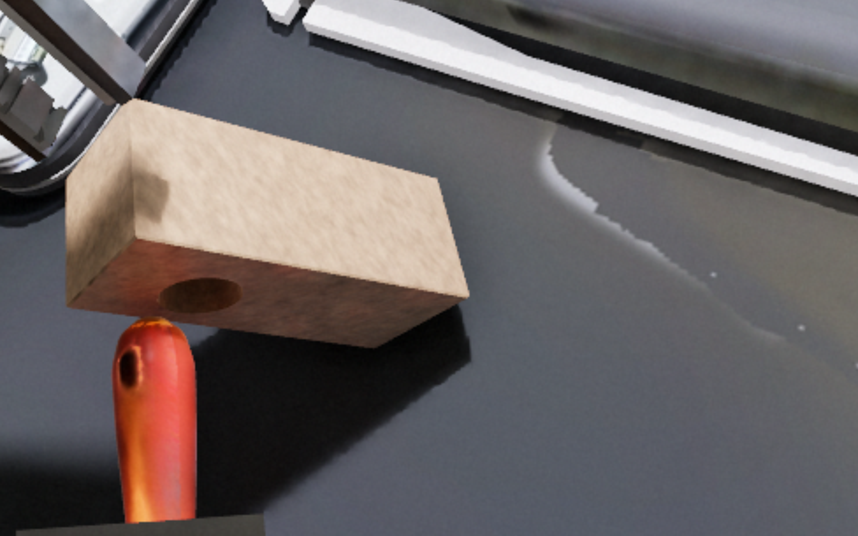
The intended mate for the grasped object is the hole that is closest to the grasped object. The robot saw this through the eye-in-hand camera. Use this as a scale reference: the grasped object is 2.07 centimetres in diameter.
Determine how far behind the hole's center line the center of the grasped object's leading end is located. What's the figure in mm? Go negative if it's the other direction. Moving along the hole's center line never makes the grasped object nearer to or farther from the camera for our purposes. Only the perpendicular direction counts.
1.1
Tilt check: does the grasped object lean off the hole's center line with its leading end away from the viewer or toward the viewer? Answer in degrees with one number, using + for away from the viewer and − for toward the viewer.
-6
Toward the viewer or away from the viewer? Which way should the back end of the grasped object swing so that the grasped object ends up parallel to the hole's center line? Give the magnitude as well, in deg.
6° toward
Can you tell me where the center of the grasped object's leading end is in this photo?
(150, 320)
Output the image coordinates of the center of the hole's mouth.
(200, 296)
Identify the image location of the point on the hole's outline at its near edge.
(200, 278)
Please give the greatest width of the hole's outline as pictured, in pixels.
86
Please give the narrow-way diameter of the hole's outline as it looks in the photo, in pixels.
35
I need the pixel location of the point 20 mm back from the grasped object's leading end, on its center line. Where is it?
(154, 400)
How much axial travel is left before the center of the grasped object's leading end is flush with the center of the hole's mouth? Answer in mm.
5.0 mm
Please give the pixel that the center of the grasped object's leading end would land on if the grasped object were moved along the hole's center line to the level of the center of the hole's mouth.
(149, 302)
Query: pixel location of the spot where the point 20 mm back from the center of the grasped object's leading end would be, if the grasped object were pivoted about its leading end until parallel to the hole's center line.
(155, 398)
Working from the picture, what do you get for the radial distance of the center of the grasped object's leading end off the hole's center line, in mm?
13.2
